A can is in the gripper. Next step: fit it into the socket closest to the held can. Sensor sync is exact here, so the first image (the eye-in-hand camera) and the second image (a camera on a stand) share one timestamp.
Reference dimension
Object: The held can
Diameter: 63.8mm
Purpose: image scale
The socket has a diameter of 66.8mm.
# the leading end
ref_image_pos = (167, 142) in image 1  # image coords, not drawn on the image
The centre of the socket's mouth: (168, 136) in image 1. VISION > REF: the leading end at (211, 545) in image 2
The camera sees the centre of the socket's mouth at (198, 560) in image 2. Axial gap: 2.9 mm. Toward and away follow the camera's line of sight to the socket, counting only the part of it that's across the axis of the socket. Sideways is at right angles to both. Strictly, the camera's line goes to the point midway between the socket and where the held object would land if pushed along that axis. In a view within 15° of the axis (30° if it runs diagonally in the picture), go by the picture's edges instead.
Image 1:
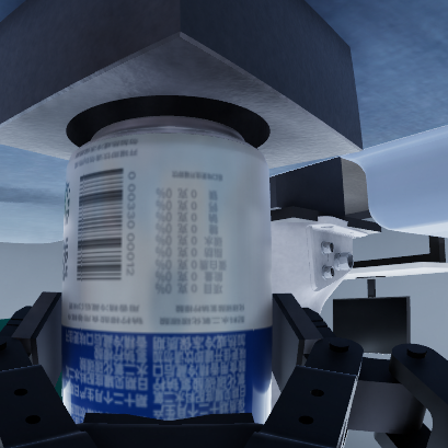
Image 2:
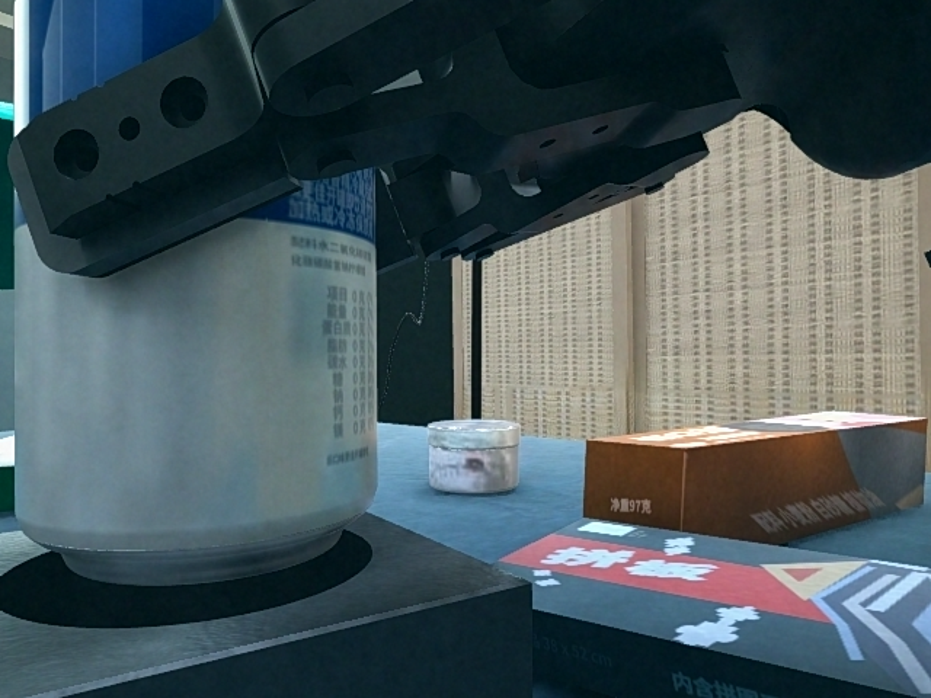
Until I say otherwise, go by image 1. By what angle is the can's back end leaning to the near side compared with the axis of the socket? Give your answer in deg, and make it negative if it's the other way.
0

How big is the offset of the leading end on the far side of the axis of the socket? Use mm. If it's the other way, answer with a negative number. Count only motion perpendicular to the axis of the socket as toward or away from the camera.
-3

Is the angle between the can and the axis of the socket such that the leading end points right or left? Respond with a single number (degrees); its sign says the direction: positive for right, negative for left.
0

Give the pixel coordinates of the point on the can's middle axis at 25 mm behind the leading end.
(167, 218)

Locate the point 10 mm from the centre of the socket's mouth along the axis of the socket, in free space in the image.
(167, 165)

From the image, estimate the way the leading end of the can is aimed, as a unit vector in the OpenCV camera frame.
[0.00, -0.99, 0.15]

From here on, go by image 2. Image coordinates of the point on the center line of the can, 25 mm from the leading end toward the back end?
(211, 416)

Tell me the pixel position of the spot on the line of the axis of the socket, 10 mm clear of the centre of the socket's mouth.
(198, 508)

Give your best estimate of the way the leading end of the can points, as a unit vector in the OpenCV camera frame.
[0.01, 1.00, -0.01]

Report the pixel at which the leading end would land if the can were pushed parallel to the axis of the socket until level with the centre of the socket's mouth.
(211, 560)

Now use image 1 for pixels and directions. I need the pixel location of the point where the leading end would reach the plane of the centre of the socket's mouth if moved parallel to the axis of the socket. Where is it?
(167, 133)
